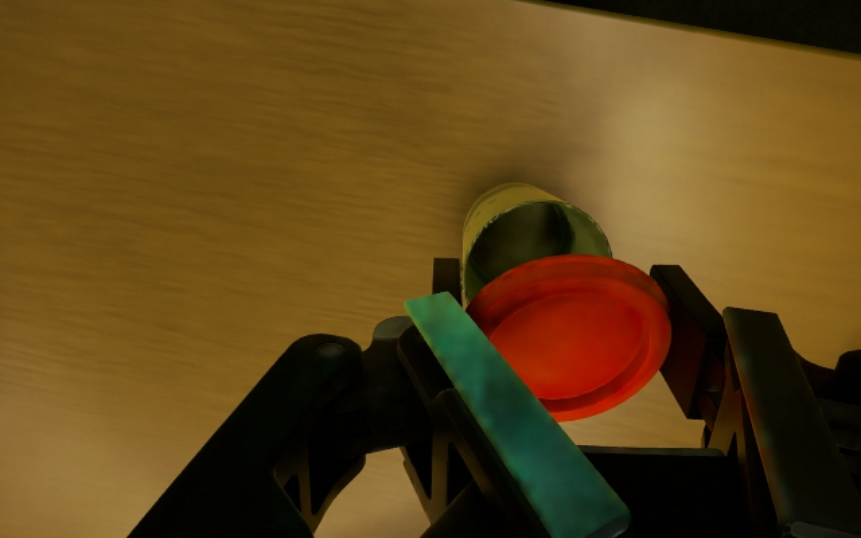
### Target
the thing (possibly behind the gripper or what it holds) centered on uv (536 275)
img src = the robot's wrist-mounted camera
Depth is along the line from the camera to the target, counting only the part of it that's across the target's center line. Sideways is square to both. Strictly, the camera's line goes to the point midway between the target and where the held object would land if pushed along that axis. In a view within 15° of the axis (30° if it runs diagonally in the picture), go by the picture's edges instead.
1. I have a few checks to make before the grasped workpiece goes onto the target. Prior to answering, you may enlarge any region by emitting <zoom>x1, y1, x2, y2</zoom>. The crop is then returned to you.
<zoom>380, 100, 810, 530</zoom>
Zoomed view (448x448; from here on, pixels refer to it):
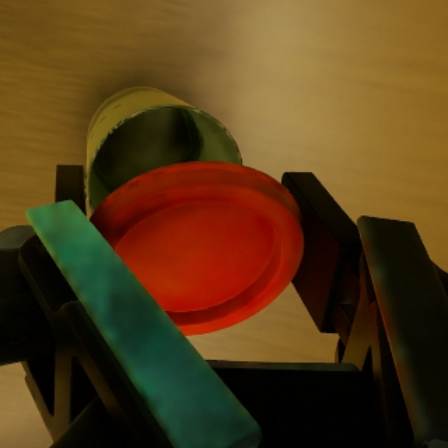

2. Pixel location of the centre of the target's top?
(163, 183)

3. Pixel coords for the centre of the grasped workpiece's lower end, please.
(188, 245)

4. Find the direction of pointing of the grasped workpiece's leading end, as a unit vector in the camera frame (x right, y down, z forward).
[-0.01, -0.61, 0.79]

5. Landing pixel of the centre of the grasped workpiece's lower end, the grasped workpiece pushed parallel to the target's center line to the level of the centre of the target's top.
(170, 199)

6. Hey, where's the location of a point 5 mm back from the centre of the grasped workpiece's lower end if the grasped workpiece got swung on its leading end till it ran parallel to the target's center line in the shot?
(191, 253)

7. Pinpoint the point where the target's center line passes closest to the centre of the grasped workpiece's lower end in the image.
(180, 225)

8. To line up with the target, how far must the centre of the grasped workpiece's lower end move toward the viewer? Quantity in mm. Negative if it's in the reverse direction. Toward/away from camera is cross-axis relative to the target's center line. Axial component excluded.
5.4

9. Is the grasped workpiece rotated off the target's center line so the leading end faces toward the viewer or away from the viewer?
Toward

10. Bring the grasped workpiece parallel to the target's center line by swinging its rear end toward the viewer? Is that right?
Yes
